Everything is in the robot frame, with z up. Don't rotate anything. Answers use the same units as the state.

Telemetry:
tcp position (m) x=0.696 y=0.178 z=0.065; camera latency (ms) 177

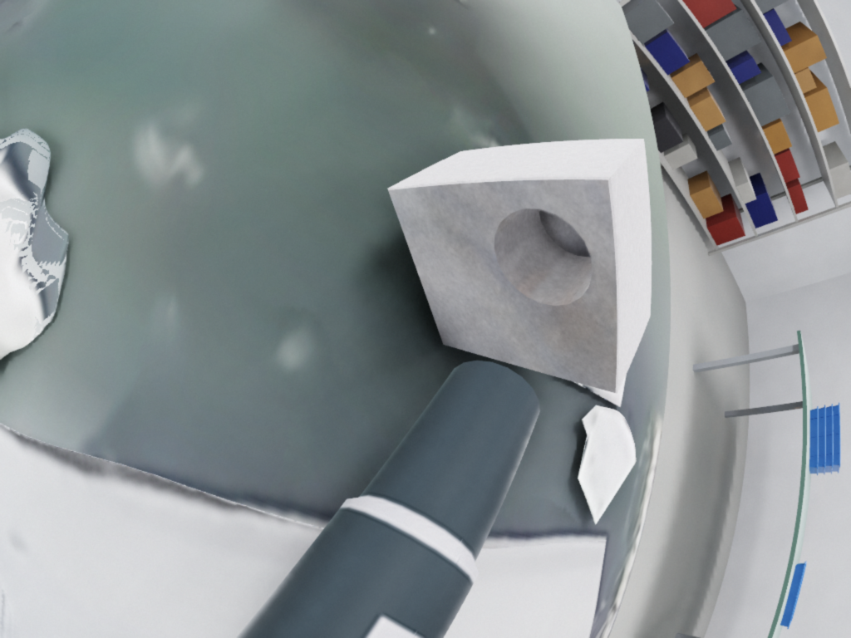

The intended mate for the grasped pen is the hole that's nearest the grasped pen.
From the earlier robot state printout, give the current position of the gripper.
x=0.696 y=0.178 z=0.065
